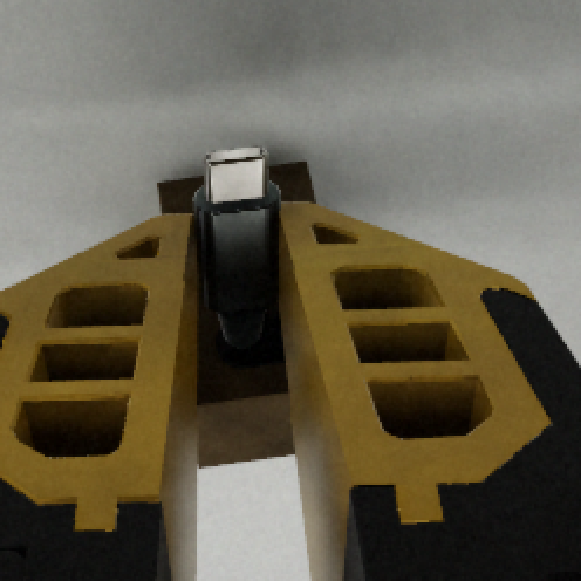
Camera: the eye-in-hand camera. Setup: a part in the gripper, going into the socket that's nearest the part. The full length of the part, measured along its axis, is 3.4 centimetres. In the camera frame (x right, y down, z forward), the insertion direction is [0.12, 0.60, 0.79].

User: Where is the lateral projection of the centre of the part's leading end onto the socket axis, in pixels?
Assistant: (262, 331)
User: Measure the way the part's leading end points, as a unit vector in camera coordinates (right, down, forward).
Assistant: [0.08, 0.80, 0.60]
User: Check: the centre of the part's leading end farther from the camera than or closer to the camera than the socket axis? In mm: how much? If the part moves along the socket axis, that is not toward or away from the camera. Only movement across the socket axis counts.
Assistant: 0.6 mm closer
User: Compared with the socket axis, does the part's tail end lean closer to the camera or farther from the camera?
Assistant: Farther
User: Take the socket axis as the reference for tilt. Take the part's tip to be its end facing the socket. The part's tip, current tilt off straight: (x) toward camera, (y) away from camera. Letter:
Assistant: x
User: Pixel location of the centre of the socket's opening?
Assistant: (263, 340)
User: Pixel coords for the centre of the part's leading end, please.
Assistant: (242, 336)
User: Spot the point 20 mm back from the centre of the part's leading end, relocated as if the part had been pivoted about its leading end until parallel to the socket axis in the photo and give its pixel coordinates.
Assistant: (236, 269)
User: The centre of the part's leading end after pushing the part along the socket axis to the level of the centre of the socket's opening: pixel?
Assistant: (243, 344)
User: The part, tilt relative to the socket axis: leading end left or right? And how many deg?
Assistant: 2 deg left
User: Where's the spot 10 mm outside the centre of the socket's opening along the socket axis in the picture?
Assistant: (261, 308)
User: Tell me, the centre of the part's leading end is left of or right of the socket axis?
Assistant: Left
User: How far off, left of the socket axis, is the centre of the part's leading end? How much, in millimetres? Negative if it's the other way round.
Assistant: 2.9
